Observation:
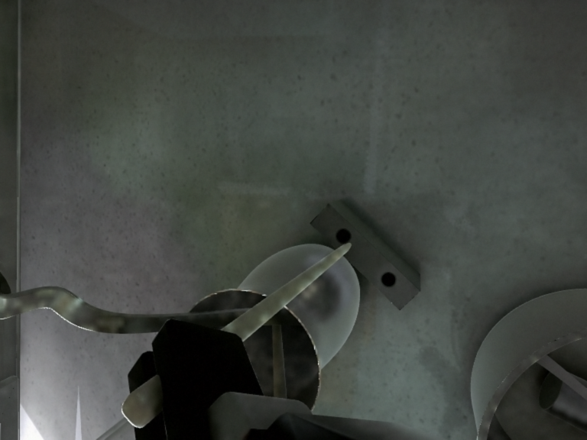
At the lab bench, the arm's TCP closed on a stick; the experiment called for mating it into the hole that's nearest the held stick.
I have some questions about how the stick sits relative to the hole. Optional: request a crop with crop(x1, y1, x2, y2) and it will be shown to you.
crop(300, 210, 400, 310)
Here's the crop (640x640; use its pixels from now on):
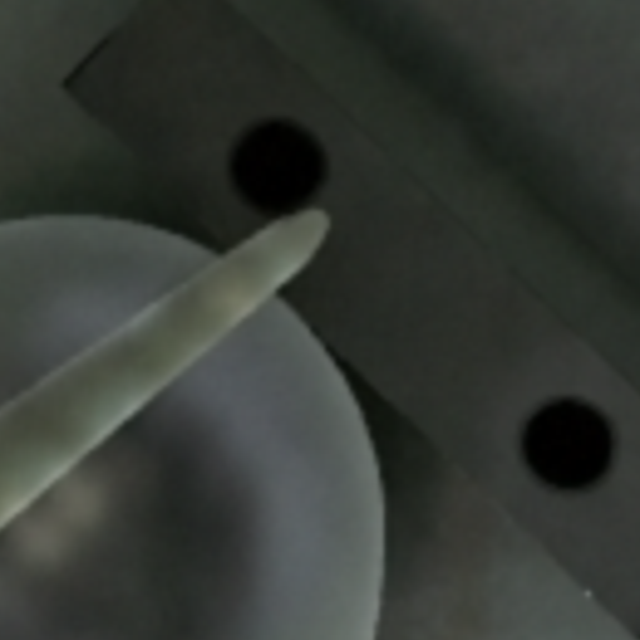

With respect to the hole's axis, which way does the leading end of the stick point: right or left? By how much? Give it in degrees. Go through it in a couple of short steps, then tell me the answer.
Leading end at (318, 220)
50 mm back along its center line: (218, 298)
If it were straight, that would be at (234, 305)
The difference has a component of 16.2 px left
At about 11.04 px/mm, that's 16.2 / 11.04 = 1.5 mm
Its rear end leans asin(1.5 / 50) = 2° that way, so its leading end points right
Final answer: Right, 2°

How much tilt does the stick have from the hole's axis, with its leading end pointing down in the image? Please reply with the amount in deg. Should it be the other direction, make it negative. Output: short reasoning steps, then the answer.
Leading end at (318, 220)
50 mm back along its center line: (218, 298)
If it were straight, that would be at (234, 305)
The difference has a component of 6.7 px up in the image
At about 10.92 px/mm, that's 6.7 / 10.92 = 0.6 mm
Its rear end leans asin(0.6 / 50) = 1° that way, so its leading end points down in the image
Final answer: 1

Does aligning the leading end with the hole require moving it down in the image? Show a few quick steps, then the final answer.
Leading end at (318, 220), hole at (276, 167)
Gap along the axis ≈ 9.5 mm
Pushed straight in, it lands at (331, 207)
Its miss has a component of 38.0 px down in the image
Scale that way ≈ 8.94 px/mm
Offset = 38.0 / 8.94 = 4.3 mm
Final answer: No

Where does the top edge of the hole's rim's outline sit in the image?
(277, 123)

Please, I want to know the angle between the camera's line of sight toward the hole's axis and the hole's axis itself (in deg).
12°

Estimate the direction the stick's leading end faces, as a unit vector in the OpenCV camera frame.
[0.30, -0.09, 0.95]

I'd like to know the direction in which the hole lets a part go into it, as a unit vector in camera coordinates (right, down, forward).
[0.27, -0.10, 0.96]

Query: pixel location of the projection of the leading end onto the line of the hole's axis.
(261, 179)
